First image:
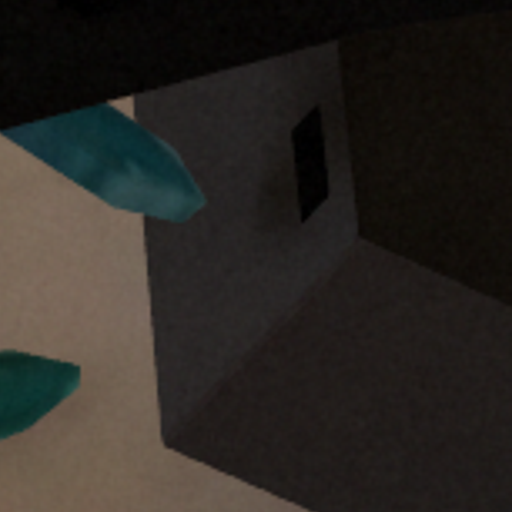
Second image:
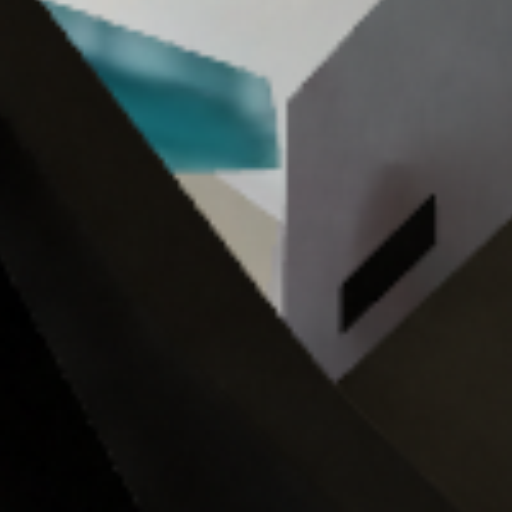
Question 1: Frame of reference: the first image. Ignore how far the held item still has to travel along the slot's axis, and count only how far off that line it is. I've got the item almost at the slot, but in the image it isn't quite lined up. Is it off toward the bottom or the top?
bottom
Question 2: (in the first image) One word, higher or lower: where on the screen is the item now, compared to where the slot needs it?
lower
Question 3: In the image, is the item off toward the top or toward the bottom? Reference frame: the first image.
Bottom
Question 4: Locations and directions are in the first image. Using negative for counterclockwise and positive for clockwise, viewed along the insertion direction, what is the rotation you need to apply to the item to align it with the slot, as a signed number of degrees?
+5°
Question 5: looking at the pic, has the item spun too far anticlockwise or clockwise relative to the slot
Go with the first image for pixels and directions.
anticlockwise
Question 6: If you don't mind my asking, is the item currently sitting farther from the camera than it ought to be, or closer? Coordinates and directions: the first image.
farther
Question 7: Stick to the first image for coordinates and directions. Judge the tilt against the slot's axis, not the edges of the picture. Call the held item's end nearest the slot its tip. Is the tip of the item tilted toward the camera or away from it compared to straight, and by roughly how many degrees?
Away from the camera, 5°
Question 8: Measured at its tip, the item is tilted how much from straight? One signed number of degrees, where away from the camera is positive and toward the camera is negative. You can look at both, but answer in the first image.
+5°
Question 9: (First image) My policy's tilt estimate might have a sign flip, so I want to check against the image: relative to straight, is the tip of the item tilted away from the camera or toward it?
The tip is tilted away from the camera.
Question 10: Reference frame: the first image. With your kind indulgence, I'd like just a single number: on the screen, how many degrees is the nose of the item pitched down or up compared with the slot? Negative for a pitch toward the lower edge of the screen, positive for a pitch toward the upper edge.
-7°
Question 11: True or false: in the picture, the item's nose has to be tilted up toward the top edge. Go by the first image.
True
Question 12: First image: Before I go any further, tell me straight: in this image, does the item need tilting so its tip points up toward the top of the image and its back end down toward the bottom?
Yes
